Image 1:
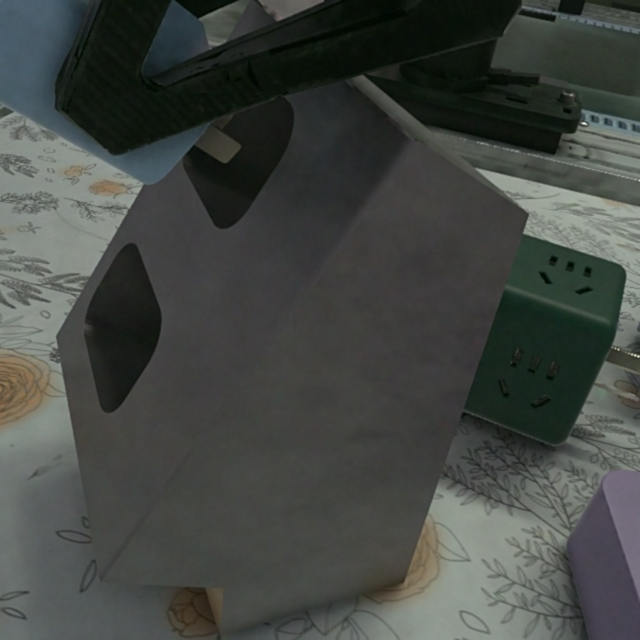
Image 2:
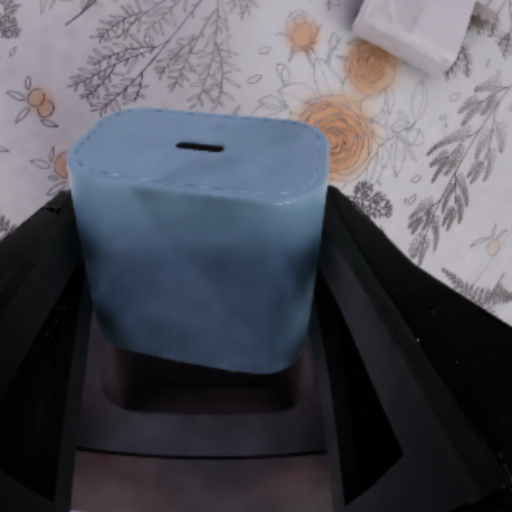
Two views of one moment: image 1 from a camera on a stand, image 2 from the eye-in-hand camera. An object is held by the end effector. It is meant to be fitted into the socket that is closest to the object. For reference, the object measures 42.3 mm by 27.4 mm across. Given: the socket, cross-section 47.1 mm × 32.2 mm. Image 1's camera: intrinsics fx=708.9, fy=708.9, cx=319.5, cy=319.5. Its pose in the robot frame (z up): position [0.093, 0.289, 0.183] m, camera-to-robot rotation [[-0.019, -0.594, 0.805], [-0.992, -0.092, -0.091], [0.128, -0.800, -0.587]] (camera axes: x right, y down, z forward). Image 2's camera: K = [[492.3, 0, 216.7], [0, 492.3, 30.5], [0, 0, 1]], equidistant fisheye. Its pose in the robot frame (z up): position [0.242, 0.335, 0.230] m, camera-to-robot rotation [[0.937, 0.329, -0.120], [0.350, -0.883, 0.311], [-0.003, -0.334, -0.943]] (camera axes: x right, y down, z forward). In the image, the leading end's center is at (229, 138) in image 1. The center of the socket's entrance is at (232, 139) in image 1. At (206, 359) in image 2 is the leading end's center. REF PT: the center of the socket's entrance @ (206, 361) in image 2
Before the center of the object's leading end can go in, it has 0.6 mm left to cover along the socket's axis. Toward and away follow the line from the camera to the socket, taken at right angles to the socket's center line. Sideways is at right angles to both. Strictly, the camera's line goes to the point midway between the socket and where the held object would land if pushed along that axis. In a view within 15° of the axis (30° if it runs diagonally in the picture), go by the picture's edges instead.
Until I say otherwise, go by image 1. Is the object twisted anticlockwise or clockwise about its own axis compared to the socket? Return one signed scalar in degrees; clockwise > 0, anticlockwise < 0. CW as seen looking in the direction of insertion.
13
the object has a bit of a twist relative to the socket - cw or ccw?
cw
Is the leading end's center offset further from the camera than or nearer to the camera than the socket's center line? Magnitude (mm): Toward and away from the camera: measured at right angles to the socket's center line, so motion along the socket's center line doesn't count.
0.1 mm further
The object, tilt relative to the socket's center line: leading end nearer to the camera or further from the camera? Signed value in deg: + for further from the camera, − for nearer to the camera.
1
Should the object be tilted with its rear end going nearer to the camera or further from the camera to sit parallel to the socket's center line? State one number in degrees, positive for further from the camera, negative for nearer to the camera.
1
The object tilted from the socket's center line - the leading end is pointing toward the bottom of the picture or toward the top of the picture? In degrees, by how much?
5° down
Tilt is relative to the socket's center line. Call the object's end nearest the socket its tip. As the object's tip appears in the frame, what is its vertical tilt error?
Tip tilted down
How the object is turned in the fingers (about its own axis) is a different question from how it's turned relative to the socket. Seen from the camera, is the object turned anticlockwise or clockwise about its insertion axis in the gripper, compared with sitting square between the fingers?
Clockwise
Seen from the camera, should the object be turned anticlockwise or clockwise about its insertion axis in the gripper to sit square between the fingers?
Anticlockwise
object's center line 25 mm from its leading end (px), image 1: (139, 77)
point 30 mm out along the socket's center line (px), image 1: (115, 77)
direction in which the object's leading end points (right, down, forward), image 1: [0.68, 0.35, 0.64]
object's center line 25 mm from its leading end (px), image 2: (203, 286)
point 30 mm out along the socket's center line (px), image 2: (202, 261)
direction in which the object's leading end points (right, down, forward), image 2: [0.01, 0.97, 0.26]
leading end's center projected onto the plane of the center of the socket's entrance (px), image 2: (206, 361)
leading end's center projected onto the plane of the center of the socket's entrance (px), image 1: (232, 139)
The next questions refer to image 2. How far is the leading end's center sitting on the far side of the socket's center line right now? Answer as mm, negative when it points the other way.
0.0
